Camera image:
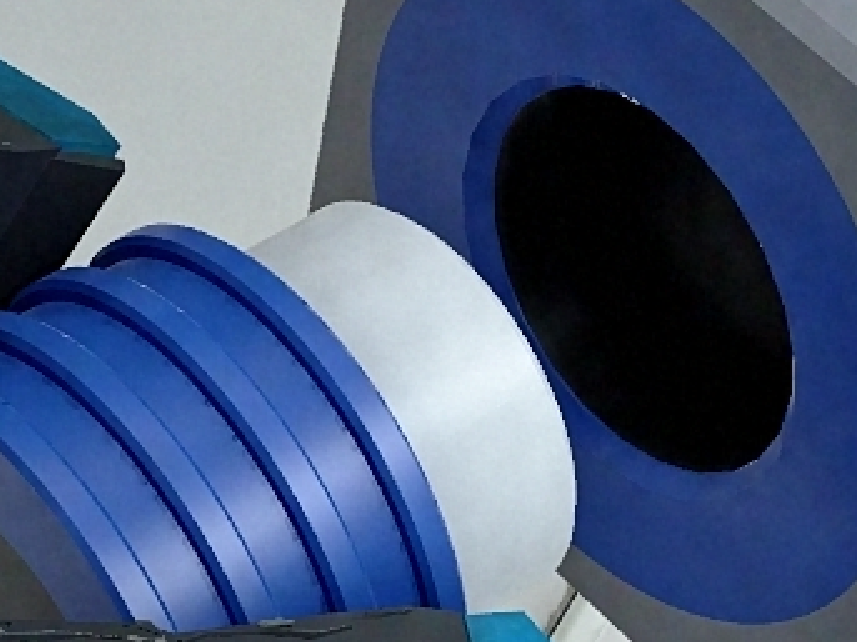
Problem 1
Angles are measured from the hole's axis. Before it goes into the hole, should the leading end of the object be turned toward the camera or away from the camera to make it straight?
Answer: away
